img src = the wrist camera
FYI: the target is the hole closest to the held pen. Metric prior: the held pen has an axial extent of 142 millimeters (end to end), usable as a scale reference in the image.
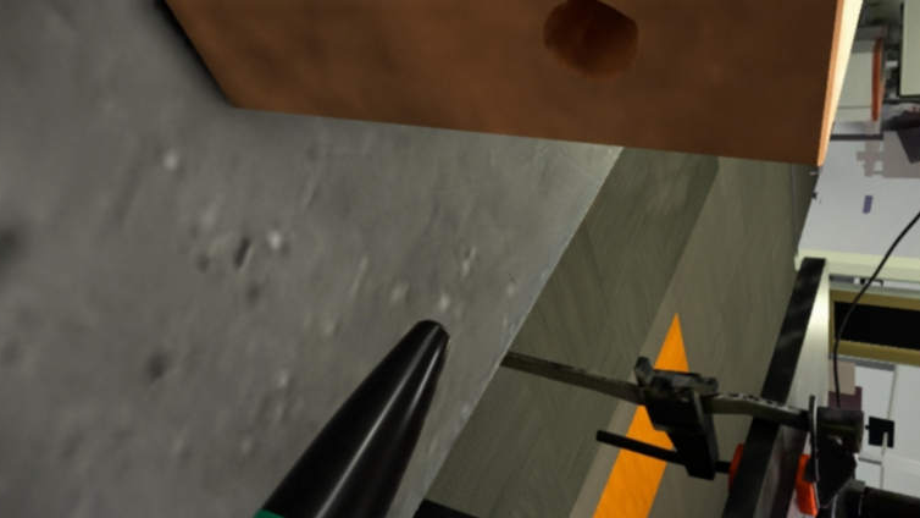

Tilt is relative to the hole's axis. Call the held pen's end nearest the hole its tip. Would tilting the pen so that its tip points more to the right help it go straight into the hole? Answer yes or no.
no

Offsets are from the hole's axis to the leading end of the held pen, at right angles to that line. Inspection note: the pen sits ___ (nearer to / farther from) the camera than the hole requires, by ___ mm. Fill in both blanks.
Farther from, 10 mm
